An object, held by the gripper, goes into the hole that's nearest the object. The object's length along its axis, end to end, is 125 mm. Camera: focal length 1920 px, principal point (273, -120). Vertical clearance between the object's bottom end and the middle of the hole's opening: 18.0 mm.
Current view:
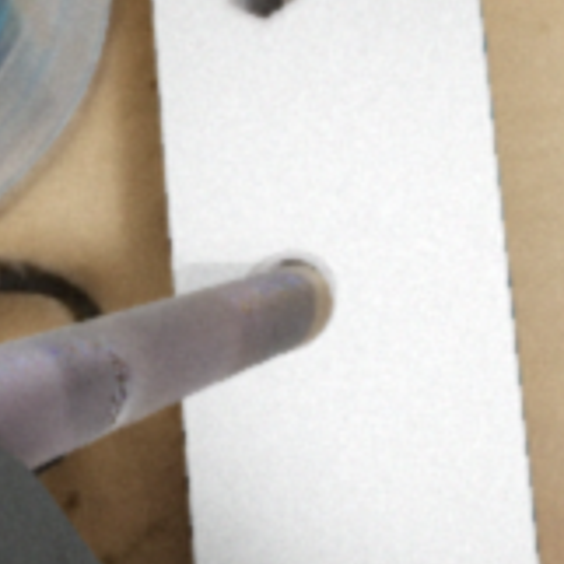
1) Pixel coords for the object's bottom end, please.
(296, 305)
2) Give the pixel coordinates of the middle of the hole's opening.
(287, 301)
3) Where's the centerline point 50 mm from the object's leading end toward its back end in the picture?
(135, 363)
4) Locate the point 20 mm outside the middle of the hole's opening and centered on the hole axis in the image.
(296, 308)
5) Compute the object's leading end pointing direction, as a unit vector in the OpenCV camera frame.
[0.23, 0.14, 0.96]
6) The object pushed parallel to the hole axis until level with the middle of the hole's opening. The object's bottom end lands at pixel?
(288, 300)
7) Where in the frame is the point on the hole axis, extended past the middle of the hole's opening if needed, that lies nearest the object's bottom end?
(295, 307)
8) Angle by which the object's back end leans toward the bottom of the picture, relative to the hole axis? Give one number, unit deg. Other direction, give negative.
2.6
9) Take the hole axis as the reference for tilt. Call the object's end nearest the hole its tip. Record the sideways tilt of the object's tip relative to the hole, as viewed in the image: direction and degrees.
Right, 15.1°
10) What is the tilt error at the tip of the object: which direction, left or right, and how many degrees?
Right, 15.1°
